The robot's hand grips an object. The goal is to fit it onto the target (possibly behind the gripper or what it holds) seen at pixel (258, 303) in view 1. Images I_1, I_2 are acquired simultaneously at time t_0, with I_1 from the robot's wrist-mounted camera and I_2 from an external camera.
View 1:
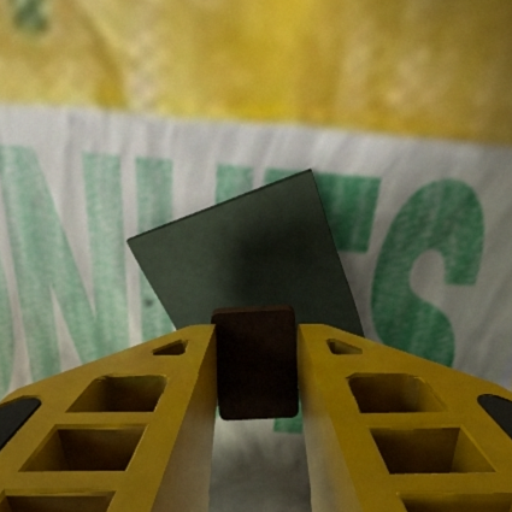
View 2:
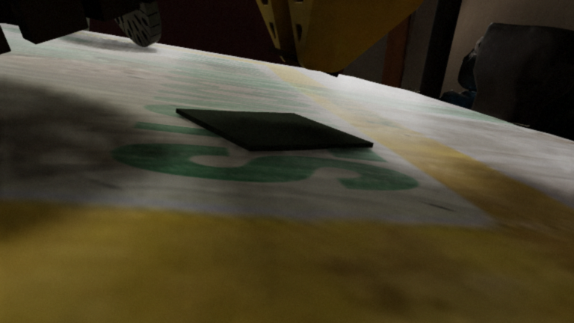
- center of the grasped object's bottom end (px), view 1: (255, 360)
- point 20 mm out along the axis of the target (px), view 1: (256, 366)
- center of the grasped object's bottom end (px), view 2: (302, 64)
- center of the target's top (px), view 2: (276, 125)
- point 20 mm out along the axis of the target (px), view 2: (285, 73)
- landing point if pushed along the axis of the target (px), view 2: (290, 127)
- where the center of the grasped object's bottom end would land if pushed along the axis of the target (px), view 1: (258, 284)

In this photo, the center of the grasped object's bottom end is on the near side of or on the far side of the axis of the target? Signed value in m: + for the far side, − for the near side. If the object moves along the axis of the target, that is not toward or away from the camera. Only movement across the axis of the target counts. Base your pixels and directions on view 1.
-0.0058

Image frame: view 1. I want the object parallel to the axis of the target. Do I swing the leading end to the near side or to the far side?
near side

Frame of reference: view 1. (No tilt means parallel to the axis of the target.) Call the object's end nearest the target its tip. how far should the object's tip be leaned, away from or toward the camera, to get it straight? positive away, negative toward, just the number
-10°
